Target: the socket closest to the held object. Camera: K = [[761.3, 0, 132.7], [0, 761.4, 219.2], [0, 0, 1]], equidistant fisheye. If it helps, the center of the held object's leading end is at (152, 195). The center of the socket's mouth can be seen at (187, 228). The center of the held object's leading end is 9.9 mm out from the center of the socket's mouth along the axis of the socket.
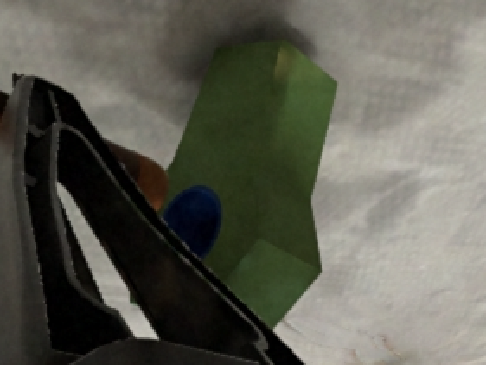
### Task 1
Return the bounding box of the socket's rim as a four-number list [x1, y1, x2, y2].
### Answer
[158, 190, 217, 267]
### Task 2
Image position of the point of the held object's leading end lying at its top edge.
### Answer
(165, 171)
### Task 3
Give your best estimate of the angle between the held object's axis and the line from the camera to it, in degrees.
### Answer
51°
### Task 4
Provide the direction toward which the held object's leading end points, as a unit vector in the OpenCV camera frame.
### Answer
[0.69, 0.35, 0.63]
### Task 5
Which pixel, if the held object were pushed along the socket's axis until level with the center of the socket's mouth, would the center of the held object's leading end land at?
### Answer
(184, 211)
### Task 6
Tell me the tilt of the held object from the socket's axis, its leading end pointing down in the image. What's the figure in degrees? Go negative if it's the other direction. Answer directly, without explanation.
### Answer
1
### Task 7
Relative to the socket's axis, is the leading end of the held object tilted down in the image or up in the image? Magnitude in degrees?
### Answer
down, 1°
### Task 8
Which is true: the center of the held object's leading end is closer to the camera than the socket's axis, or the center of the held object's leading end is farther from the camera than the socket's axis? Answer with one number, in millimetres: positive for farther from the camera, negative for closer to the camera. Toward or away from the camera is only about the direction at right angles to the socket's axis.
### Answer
3.7
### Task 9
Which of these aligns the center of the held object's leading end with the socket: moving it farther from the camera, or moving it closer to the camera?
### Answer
closer
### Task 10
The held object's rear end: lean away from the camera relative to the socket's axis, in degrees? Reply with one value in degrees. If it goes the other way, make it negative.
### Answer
-3
